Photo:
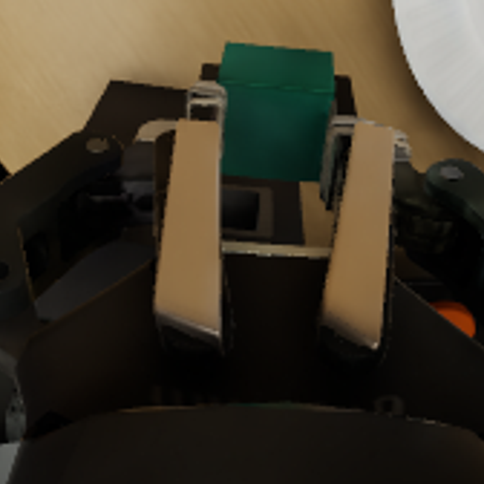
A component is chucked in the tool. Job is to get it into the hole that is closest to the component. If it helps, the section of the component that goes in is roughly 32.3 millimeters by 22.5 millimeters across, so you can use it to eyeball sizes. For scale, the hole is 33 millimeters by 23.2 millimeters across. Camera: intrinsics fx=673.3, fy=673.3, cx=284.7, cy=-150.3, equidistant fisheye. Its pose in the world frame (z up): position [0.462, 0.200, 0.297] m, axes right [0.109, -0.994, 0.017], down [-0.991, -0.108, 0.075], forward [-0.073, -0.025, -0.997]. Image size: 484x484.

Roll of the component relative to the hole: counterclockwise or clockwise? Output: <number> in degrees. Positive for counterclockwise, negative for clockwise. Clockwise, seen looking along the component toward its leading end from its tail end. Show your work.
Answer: Across its leading end, its midline runs from (215, 150) to (320, 160)
Matched to the hole, that would run from (215, 152) to (320, 159)
So it's rolled about 2° clockwise
Answer: -2
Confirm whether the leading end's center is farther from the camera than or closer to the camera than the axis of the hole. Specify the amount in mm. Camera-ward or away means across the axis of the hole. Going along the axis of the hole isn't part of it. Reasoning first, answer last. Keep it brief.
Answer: Leading end at (268, 156), hole at (209, 205)
Gap along the axis ≈ 24.0 mm
Pushed straight in, it lands at (260, 217)
Its miss has a component of 6.3 px closer to the camera
Scale that way ≈ 1.71 px/mm
Offset = 6.3 / 1.71 = 3.7 mm
Answer: closer, 3.7 mm
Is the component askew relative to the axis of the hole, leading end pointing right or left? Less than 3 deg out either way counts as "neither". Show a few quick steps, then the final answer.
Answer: Leading end at (268, 156)
30 mm back along its center line: (276, 77)
If it were straight, that would be at (278, 69)
The difference has a component of 2.3 px left
At about 3.47 px/mm, that's 2.3 / 3.47 = 0.7 mm
Its tail end leans asin(0.7 / 30) = 1° that way, so its leading end points right
Answer: neither
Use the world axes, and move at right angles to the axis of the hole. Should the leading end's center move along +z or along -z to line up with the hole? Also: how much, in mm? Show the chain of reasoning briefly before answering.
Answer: Move right ≈ -16.9 mm, along [0.00, -1.00, 0.01]
Move farther from the camera ≈ 3.7 mm, along [0.00, -0.01, -1.00]
z: -16.9 × 0.01 + 3.7 × -1.0 = -3.9 mm
Answer: -z, 3.9 mm
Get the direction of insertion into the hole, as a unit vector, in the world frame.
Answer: [-1.00, 0.00, 0.00]
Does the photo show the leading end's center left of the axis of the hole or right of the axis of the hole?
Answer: right
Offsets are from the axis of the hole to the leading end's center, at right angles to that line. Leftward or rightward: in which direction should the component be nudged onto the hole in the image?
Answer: Leftward
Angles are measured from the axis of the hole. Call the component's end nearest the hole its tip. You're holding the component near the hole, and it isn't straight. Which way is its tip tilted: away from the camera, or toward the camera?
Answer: away
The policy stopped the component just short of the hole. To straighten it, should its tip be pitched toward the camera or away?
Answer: Its tip should be pitched toward the camera.
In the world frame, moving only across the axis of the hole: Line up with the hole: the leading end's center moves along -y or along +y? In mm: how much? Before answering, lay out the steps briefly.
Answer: Move right ≈ -16.9 mm, along [0.00, -1.00, 0.01]
Move farther from the camera ≈ 3.7 mm, along [0.00, -0.01, -1.00]
y: -16.9 × -1.0 + 3.7 × -0.01 = 16.9 mm
Answer: +y, 16.9 mm
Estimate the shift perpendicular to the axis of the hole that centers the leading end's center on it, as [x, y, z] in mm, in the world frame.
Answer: [0.0, 16.8, -3.8]
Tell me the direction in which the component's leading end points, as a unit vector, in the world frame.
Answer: [-0.99, -0.02, -0.17]
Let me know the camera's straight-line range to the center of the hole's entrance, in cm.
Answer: 22.9 cm
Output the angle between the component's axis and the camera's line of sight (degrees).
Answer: 50 deg
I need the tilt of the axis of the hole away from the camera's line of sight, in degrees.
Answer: 55 deg
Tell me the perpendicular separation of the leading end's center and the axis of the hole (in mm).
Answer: 17.3 mm
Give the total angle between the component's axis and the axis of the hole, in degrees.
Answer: 10 deg
